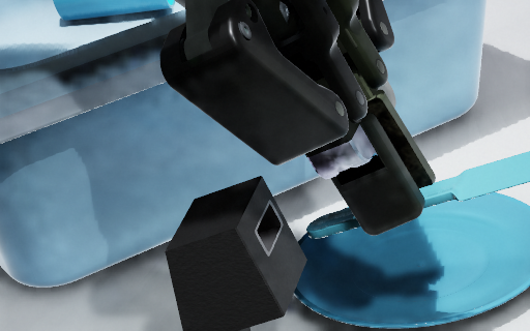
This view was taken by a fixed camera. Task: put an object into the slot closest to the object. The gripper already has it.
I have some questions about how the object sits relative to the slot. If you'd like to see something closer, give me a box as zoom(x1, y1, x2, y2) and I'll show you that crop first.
zoom(250, 160, 400, 310)
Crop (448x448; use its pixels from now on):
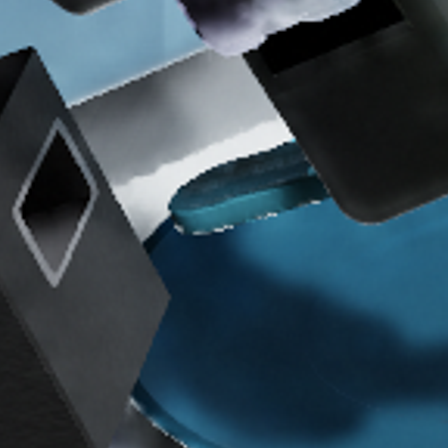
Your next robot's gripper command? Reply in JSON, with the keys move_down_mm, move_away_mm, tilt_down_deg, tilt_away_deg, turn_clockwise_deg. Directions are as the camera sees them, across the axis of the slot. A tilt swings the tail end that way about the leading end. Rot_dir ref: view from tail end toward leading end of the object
{"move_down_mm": -5.0, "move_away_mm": -12.9, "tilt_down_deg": -2, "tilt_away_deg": 0, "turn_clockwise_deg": -4}
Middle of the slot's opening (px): (56, 201)
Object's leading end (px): (173, 209)
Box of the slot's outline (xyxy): [17, 127, 93, 278]
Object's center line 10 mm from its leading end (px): (253, 186)
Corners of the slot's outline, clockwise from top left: (58, 127), (93, 192), (54, 278), (17, 211)
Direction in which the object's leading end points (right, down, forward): [-0.87, 0.27, 0.40]
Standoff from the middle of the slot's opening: 7.5 mm
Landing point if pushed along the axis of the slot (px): (115, 228)
